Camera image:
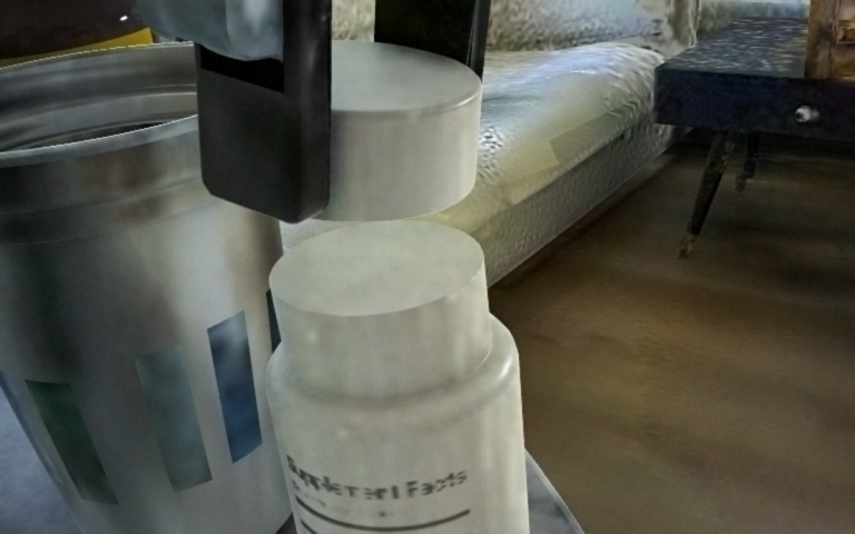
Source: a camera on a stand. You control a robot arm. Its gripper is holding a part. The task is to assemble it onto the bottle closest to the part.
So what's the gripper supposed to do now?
Swing the part's back end 9° to the left and 3° away from the viewer, pivoting on its leading end. Move the part 2 mm to the right and 1 mm toward the viewer. Then guide it straight on.
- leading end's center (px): (350, 170)
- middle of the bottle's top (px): (376, 262)
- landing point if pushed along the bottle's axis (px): (363, 262)
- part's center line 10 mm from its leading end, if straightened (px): (342, 118)
